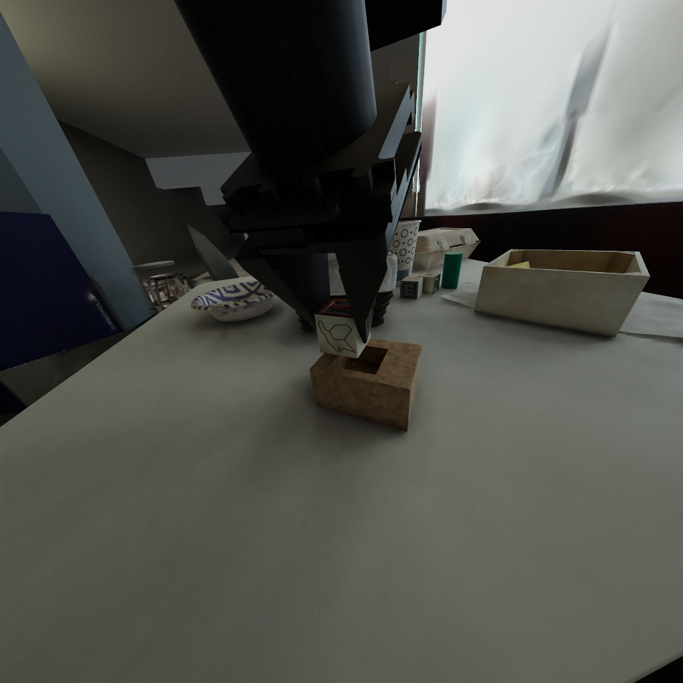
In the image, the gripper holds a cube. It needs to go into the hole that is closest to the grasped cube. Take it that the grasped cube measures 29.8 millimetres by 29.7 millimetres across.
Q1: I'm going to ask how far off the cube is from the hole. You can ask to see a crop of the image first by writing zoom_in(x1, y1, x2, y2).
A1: zoom_in(270, 270, 410, 410)
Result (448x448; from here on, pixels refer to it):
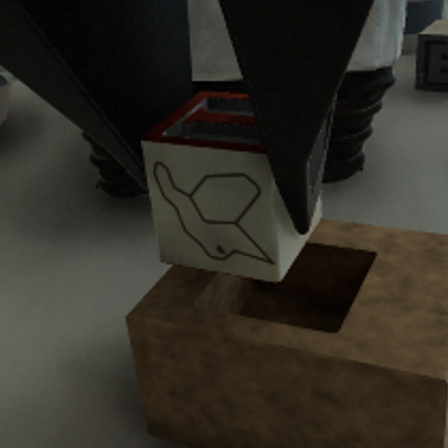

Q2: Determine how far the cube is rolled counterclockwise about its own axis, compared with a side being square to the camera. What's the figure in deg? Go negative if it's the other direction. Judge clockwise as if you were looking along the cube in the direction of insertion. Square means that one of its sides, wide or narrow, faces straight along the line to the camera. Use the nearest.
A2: -26

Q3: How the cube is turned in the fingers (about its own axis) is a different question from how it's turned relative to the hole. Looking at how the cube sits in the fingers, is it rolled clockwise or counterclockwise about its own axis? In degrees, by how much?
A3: 1° clockwise

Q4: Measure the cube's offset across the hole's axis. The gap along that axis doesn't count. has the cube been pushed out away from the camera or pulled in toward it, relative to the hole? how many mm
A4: pushed out away from the camera, 2.7 mm

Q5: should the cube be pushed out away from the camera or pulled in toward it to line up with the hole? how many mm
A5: pulled in toward the camera, 2.7 mm

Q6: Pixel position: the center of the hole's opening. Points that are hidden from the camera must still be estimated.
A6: [288, 278]

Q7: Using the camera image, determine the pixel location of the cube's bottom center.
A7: [243, 238]

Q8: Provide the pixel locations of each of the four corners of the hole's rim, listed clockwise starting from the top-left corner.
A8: [249, 233], [378, 252], [337, 334], [190, 306]

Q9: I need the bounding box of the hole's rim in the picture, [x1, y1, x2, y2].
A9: [190, 233, 378, 334]

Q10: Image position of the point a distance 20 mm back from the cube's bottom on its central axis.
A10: [236, 162]

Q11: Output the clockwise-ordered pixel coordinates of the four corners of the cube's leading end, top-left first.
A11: [213, 201], [322, 217], [279, 284], [158, 262]

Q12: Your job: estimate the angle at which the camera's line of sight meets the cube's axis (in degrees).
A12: 59

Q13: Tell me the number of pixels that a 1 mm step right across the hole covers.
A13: 4.2

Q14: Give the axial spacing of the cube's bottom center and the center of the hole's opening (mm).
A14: 10.2

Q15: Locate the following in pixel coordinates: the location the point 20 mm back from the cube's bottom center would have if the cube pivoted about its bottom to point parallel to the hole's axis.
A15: [235, 161]

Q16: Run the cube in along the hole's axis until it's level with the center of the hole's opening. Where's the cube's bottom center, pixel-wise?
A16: [246, 275]
